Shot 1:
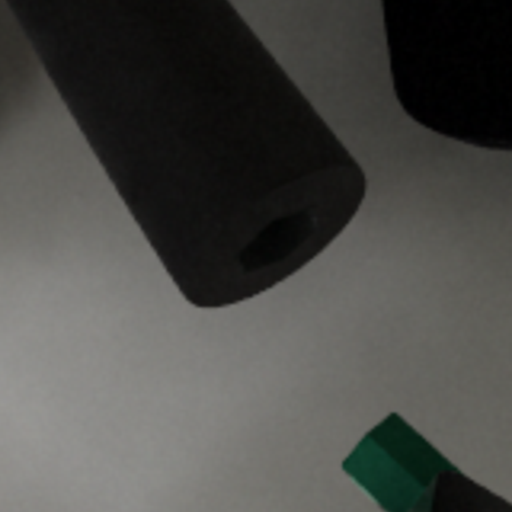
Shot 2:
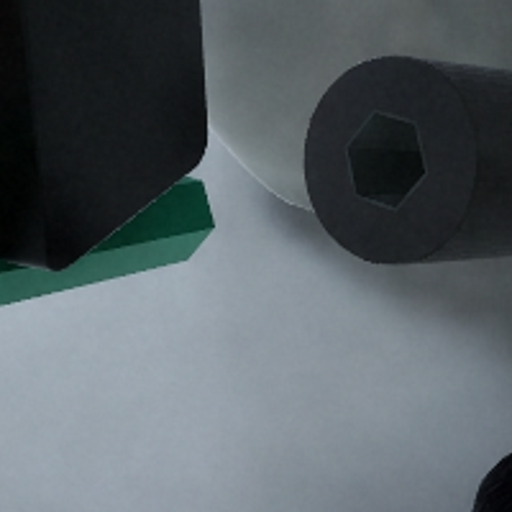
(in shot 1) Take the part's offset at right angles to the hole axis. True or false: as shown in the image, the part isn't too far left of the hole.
False
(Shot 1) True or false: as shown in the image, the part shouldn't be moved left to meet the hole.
True
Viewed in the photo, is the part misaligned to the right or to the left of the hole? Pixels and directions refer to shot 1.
Left
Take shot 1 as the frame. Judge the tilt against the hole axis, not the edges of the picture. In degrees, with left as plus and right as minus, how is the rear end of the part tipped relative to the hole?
-11°
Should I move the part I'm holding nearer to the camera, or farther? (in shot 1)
I should move it nearer.
